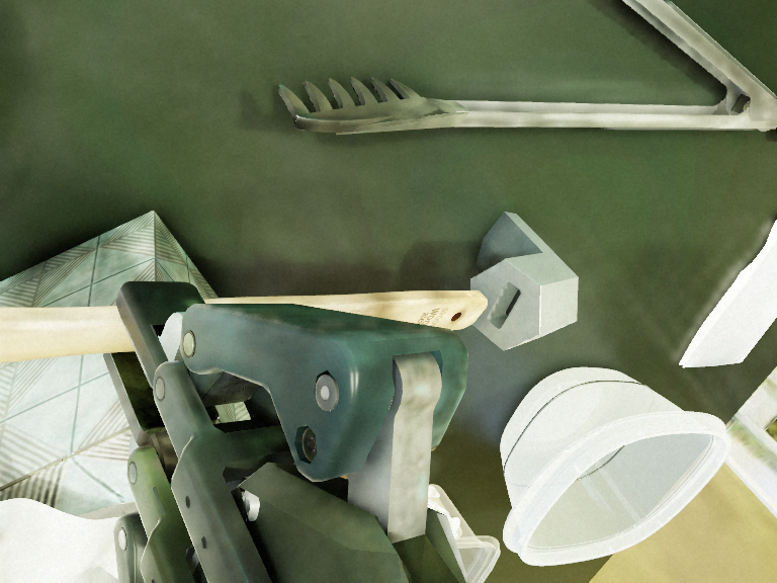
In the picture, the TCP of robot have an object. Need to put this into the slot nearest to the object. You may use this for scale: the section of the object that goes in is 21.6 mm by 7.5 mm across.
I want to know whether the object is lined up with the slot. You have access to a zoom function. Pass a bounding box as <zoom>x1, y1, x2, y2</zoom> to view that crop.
<zoom>340, 190, 530, 380</zoom>
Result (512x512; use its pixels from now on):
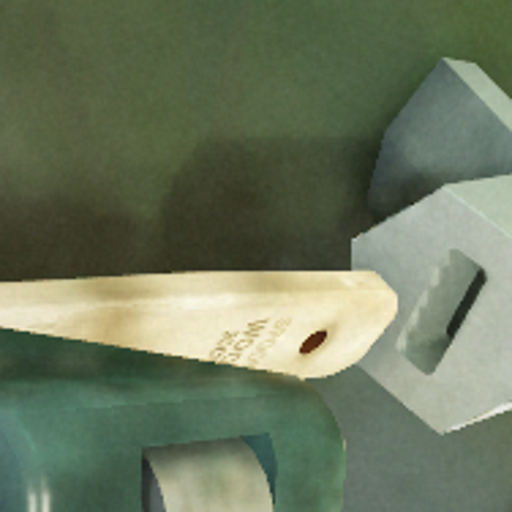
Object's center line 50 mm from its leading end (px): [192, 334]
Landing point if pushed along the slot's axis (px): [378, 319]
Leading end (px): [371, 321]
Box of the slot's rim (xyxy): [392, 243, 490, 379]
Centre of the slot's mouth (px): [440, 312]

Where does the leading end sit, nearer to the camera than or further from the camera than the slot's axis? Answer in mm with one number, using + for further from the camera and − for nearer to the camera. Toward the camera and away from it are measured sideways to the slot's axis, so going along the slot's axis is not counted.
13.4
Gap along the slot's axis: 2.3 mm

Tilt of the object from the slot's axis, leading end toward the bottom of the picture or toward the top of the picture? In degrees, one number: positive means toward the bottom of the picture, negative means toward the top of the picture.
6

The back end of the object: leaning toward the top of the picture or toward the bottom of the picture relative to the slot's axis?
Up
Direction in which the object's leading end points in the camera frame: [0.69, -0.02, 0.72]

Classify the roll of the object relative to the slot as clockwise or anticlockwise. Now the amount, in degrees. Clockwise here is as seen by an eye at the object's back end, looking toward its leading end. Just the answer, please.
Clockwise, 8°
